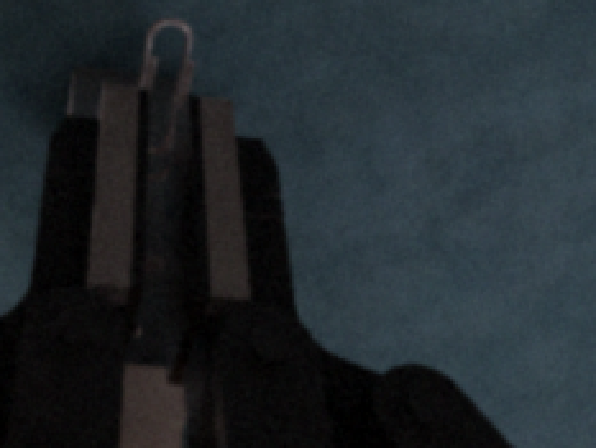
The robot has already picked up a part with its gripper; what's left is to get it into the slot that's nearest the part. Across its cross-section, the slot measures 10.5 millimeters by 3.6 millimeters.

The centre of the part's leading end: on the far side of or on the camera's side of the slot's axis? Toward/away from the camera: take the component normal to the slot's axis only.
Camera's side
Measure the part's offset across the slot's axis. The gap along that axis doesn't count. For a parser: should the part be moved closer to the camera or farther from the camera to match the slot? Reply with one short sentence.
It should be moved farther from the camera.
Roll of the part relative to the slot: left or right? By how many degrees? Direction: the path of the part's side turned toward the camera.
Right, 1 deg
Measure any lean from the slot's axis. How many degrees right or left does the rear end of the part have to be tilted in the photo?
2° right.
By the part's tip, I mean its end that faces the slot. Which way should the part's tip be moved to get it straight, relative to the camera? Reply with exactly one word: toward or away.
away
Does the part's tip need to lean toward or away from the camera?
It needs to lean away from the camera.
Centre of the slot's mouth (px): [129, 260]
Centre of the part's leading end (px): [147, 181]
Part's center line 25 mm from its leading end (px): [172, 38]
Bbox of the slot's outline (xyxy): [99, 251, 160, 270]
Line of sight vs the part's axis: 59 deg
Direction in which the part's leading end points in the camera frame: [-0.15, 0.90, 0.42]
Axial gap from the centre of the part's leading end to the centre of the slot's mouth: 19.5 mm
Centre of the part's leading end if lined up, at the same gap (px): [149, 173]
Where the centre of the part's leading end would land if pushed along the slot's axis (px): [128, 269]
